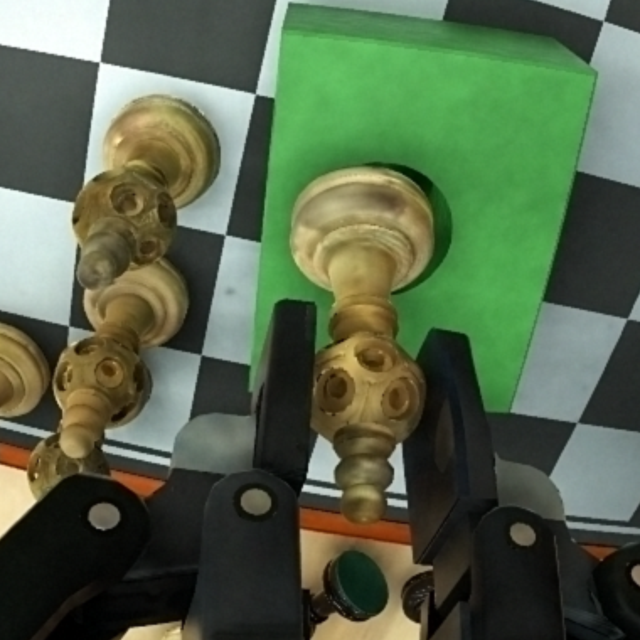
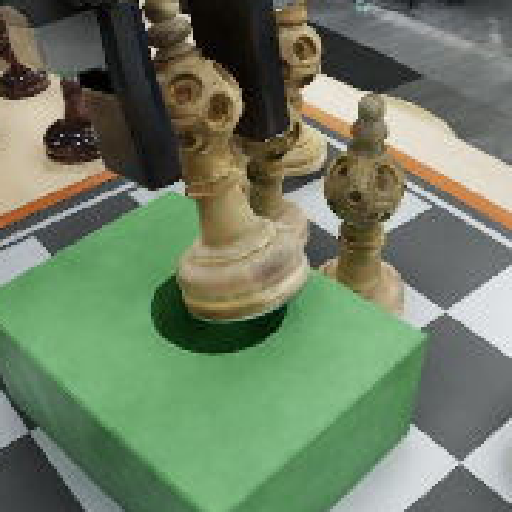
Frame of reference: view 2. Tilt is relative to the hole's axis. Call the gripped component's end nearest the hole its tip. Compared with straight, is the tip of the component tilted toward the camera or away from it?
The tip is tilted 14° toward the camera.

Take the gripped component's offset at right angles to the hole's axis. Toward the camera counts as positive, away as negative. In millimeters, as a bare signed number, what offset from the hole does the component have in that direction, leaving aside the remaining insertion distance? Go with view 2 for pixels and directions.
0.9

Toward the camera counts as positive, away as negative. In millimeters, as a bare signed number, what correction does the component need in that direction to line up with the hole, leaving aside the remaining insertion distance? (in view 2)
-0.9

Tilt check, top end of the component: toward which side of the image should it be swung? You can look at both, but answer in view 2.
Right

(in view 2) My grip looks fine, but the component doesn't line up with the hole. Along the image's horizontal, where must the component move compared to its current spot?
To the left of it.
